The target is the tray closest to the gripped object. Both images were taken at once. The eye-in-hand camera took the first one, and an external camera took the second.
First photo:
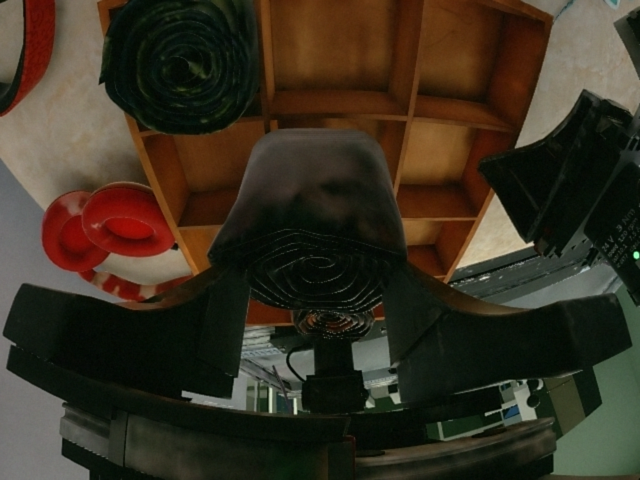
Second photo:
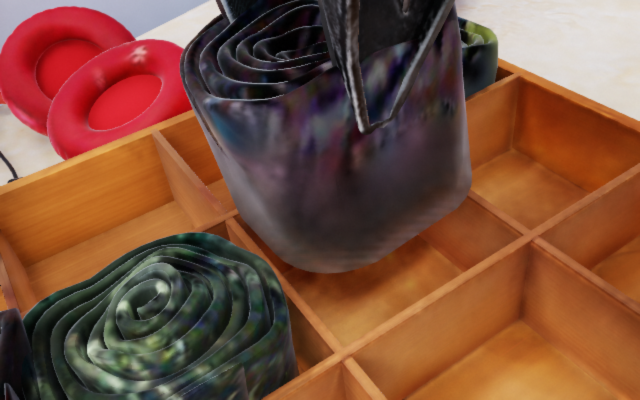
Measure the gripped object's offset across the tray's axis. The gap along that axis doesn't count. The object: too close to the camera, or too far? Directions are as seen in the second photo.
Too far
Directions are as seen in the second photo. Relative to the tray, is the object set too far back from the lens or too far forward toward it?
Too far back from the lens, 12 mm.
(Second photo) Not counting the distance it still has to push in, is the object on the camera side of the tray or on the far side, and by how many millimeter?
On the far side, 12 mm.
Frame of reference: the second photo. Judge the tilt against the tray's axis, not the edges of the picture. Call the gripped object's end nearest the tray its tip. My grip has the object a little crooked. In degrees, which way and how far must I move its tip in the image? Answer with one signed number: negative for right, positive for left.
7.2°
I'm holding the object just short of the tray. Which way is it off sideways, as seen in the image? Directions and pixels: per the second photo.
Left.
